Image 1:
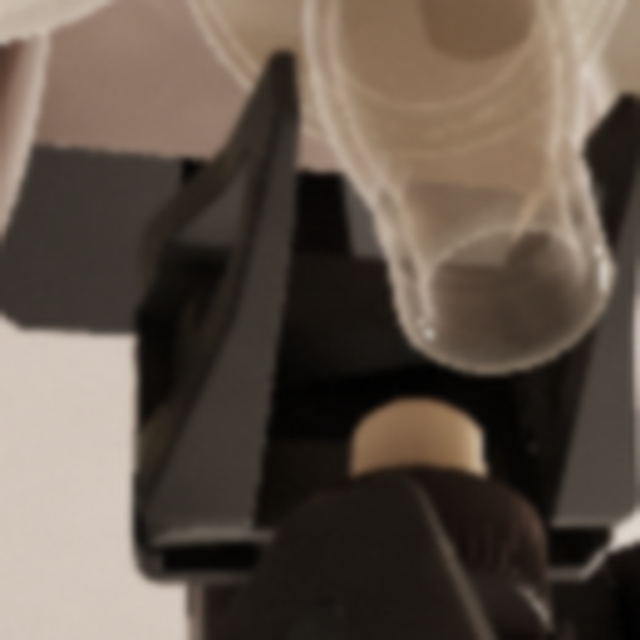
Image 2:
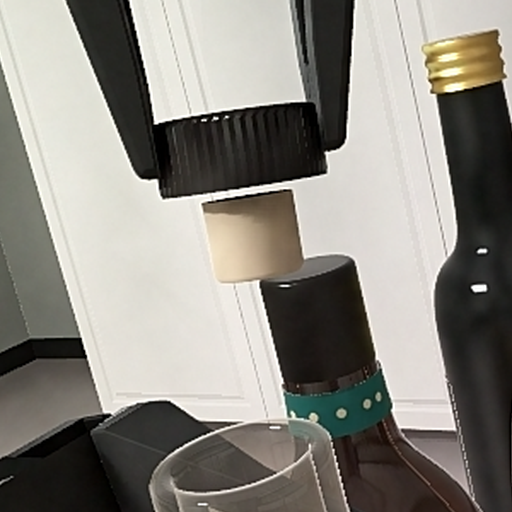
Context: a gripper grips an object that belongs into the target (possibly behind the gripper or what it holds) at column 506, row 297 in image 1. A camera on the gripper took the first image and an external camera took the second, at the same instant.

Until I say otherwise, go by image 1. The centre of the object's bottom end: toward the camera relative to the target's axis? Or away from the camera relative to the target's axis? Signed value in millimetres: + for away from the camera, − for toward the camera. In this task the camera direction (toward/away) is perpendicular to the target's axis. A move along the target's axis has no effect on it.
-5.6
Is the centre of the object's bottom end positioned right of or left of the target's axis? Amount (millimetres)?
15.0 mm left
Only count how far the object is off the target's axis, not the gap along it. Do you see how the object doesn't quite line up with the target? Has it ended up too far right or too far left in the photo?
It's ended up too far left.
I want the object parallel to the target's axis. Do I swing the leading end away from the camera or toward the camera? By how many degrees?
2° toward
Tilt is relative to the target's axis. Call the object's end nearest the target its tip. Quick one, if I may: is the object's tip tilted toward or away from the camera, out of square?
Away
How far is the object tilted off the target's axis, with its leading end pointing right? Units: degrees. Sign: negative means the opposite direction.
7
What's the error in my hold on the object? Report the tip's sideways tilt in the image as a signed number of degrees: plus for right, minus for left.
7°
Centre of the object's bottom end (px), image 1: (417, 439)
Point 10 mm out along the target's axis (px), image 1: (520, 350)
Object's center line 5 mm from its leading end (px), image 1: (418, 471)
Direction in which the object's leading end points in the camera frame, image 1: [-0.04, -0.82, 0.58]
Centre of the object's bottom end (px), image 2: (260, 275)
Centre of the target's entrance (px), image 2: (239, 456)
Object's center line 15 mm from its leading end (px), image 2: (245, 187)
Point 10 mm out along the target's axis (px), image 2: (224, 399)
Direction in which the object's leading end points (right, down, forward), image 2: [0.15, 0.98, 0.11]
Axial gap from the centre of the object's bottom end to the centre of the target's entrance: 25.8 mm
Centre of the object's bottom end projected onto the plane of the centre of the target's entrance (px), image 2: (294, 414)
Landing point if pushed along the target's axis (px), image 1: (392, 291)
